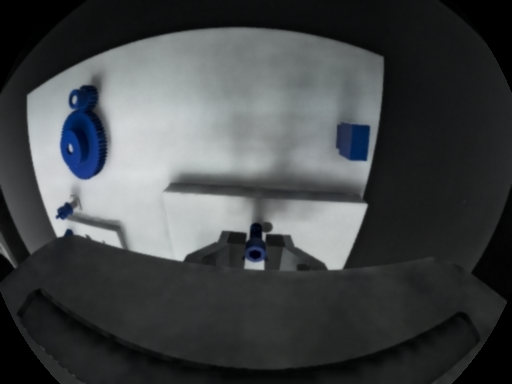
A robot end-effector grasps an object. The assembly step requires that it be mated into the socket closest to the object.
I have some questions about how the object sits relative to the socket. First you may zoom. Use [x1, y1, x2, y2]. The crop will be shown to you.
[190, 170, 290, 270]
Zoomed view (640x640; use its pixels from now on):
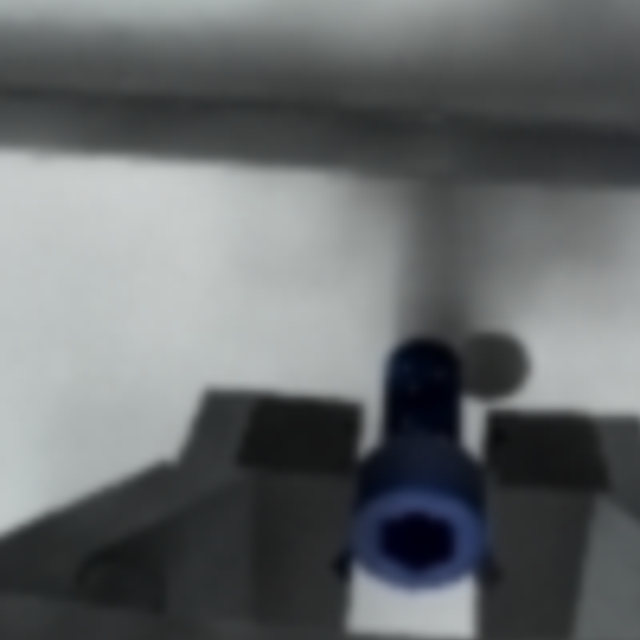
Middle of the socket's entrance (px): (489, 367)
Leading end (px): (423, 366)
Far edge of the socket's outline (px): (490, 401)
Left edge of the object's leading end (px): (385, 367)
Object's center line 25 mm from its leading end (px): (418, 518)
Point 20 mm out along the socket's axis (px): (498, 485)
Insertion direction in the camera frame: [0.01, -0.40, 0.91]
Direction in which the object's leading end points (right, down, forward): [0.02, -0.39, 0.92]
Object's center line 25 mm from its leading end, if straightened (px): (422, 521)
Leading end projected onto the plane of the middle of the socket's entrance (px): (423, 355)

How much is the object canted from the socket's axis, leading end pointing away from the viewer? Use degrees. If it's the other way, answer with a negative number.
1

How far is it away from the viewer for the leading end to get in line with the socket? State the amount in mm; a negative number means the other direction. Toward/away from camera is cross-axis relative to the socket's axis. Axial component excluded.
2.0
